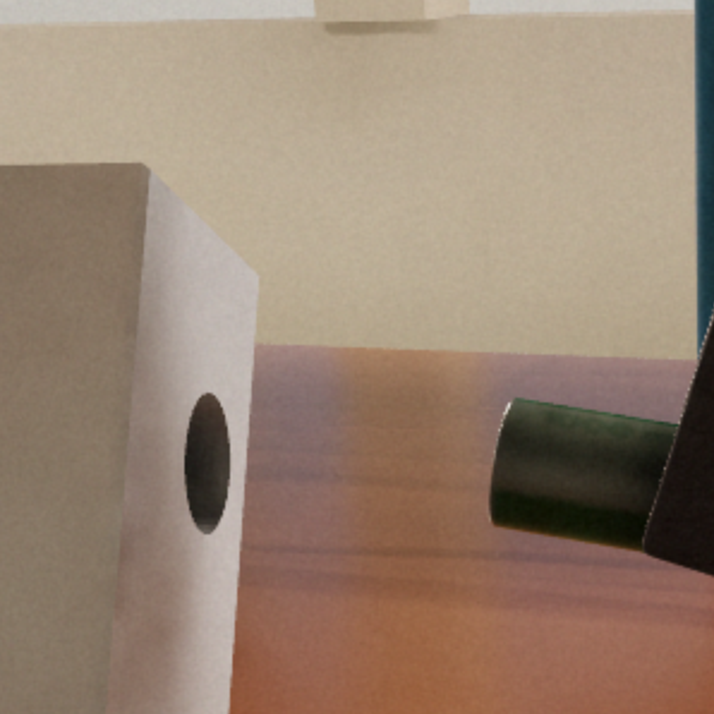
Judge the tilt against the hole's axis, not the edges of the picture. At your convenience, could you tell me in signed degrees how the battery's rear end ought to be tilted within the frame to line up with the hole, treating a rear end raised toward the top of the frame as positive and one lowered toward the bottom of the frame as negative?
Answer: +9°
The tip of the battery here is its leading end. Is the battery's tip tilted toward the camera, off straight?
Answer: Yes.
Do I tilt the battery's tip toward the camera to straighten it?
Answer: No.
